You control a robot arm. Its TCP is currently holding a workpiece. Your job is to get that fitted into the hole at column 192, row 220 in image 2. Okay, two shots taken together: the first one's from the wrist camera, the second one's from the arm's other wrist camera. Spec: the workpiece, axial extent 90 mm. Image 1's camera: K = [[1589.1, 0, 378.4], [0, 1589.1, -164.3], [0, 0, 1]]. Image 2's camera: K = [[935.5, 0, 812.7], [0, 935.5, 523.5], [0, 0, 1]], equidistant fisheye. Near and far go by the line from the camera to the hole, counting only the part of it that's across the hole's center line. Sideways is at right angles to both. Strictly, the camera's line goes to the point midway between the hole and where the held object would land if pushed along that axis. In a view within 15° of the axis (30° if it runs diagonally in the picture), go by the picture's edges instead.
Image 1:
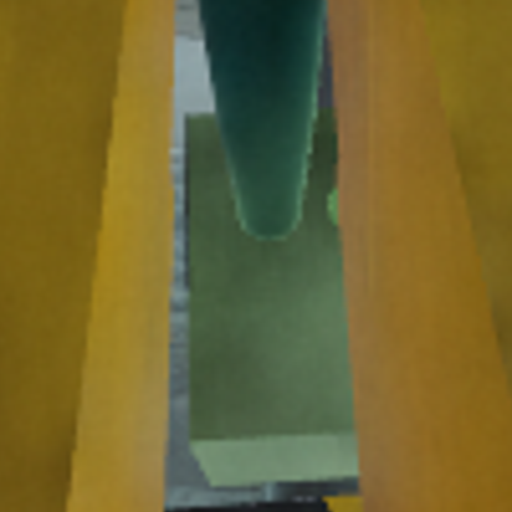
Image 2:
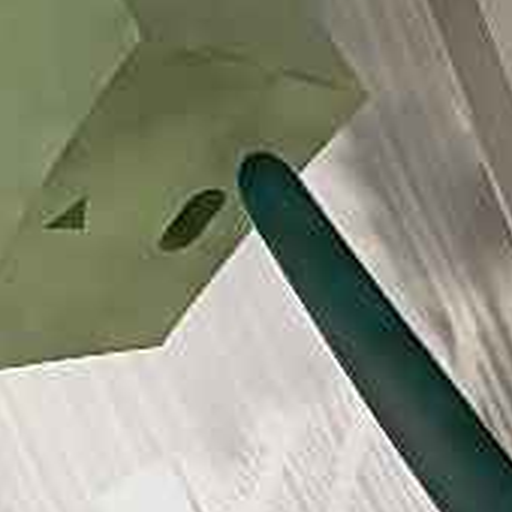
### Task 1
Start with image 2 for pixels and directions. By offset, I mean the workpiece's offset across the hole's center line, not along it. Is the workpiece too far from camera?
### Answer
No
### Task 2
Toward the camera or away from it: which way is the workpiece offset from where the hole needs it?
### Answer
Toward
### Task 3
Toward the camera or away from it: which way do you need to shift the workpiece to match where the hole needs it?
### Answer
Away
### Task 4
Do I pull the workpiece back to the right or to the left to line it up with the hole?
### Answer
left
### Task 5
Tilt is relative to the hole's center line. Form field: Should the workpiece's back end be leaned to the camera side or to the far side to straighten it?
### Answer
The back end should be leaned 3° to the camera side.
